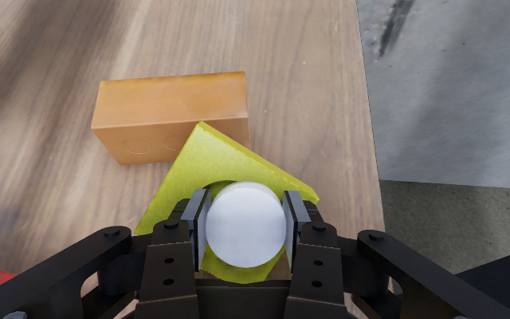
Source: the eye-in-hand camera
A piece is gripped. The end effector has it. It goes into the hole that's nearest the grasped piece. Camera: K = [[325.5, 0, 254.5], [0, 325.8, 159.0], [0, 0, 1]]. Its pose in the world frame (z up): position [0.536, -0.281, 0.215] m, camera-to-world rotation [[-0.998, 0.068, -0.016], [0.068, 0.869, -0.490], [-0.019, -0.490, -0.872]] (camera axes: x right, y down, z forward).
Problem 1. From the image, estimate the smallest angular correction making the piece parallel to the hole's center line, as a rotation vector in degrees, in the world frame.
[-6, 0, 0]

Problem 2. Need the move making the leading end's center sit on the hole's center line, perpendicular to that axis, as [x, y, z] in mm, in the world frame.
[9.7, 2.2, -1.9]

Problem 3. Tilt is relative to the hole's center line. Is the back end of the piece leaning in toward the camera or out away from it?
toward

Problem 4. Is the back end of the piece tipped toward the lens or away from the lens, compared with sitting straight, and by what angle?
Toward the lens, 6°

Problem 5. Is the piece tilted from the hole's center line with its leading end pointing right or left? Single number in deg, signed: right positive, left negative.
+1

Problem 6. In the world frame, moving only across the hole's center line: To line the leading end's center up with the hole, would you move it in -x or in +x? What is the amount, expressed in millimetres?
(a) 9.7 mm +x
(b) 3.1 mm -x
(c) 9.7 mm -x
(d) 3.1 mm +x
a

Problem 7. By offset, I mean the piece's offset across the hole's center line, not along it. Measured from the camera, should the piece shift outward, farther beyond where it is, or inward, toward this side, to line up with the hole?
Outward

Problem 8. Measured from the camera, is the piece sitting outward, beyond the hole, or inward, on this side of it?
Inward

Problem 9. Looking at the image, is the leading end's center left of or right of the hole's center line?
right

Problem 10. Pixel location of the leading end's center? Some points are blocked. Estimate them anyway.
(246, 216)

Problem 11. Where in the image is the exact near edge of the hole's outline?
(230, 180)

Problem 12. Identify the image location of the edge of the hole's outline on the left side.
(185, 218)

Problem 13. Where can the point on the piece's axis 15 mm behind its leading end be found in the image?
(246, 226)

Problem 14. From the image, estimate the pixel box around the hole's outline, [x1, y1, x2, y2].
[185, 180, 269, 258]

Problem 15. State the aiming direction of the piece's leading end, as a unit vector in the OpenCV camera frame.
[-0.02, -0.11, 0.99]

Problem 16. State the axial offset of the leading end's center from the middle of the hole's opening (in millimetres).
4.0 mm

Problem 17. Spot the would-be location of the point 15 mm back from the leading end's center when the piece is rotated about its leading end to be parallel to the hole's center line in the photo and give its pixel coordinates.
(246, 229)

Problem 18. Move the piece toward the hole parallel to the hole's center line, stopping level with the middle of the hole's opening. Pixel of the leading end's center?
(246, 213)
